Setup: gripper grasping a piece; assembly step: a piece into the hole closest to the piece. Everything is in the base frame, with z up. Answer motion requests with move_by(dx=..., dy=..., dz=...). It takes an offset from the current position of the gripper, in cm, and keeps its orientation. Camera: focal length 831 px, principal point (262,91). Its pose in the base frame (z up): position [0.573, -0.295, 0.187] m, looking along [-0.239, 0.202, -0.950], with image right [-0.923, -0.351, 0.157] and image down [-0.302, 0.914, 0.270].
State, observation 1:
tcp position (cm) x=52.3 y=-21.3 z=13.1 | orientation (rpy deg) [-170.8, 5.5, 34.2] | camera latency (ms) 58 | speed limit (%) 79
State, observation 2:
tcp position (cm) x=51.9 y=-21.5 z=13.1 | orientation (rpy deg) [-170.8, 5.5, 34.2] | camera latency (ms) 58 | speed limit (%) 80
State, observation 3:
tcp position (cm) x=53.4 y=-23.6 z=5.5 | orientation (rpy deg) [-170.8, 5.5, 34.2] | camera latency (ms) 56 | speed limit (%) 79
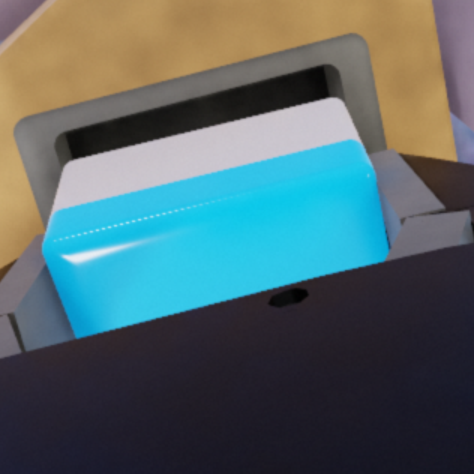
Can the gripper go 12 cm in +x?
move_by(dx=12.0, dy=0.0, dz=0.0)
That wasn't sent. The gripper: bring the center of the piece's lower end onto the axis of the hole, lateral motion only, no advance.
move_by(dx=0.0, dy=0.0, dz=0.0)
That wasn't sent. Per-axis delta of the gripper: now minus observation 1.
x=1.1 y=-2.3 z=-7.6
